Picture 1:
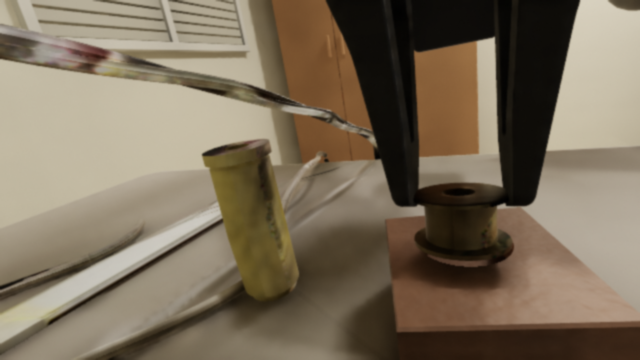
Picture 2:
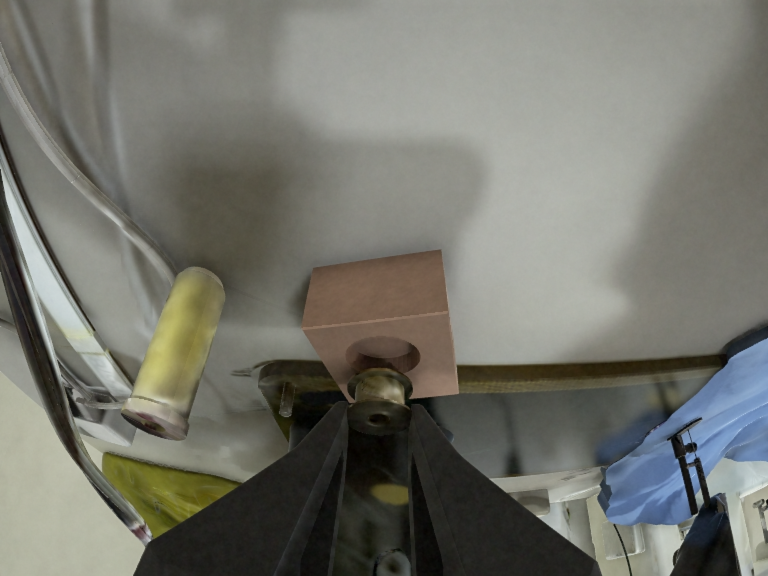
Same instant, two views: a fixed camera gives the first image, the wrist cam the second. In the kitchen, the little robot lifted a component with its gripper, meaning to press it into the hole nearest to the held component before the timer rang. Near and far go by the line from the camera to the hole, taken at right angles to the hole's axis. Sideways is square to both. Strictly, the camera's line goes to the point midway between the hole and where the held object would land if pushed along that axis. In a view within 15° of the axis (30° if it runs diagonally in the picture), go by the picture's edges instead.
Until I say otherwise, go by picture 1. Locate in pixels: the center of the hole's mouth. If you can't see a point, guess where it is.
[463, 241]
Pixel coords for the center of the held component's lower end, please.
[460, 241]
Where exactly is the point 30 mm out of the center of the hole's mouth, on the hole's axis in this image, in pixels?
[458, 127]
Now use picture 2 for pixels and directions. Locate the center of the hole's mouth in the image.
[382, 358]
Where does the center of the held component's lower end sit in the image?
[380, 387]
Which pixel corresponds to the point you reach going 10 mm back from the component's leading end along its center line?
[379, 415]
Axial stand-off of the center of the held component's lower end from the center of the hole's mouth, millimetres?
5 mm
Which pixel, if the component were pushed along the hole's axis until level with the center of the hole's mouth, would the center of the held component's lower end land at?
[380, 373]
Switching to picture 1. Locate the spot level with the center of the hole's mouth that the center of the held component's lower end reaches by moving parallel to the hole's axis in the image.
[461, 261]
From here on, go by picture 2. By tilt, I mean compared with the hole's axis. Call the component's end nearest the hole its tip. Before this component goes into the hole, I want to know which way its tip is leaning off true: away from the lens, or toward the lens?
Away from the lens
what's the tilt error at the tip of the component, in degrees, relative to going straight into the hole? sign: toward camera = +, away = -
-7°
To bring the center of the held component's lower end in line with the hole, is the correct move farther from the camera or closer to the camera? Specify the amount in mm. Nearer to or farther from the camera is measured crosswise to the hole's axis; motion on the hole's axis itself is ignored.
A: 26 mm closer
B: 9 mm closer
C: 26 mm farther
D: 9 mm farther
B
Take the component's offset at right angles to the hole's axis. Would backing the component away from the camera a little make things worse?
Yes
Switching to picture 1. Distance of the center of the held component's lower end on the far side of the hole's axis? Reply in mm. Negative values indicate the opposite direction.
-9
